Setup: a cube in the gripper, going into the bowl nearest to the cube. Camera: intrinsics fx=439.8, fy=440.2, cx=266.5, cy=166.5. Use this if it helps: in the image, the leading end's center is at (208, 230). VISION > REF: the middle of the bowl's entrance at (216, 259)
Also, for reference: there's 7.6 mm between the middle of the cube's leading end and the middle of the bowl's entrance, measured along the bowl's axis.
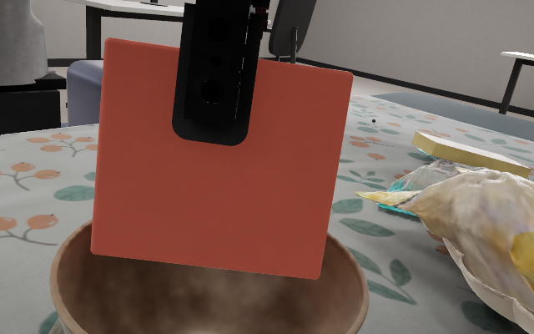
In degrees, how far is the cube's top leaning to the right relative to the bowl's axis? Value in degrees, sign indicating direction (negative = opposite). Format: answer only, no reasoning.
+0.7
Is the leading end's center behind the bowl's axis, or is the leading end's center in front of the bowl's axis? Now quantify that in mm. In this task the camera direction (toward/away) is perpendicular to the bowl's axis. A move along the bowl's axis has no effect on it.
8 mm behind
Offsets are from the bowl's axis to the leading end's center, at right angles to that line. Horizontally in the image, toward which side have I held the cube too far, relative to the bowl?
The left.
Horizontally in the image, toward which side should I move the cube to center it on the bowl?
The right.
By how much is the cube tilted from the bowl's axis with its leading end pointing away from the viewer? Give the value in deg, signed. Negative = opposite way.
-9.8
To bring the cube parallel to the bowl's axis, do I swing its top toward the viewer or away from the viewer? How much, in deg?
9.8 degrees toward
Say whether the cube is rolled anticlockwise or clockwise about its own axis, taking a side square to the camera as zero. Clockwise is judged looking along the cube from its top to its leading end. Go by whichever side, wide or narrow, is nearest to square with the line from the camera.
Clockwise
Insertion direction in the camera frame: [-0.13, 0.93, 0.35]
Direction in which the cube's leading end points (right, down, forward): [-0.14, 0.97, 0.18]
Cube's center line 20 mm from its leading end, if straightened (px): (213, 185)
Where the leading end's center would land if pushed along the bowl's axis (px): (207, 247)
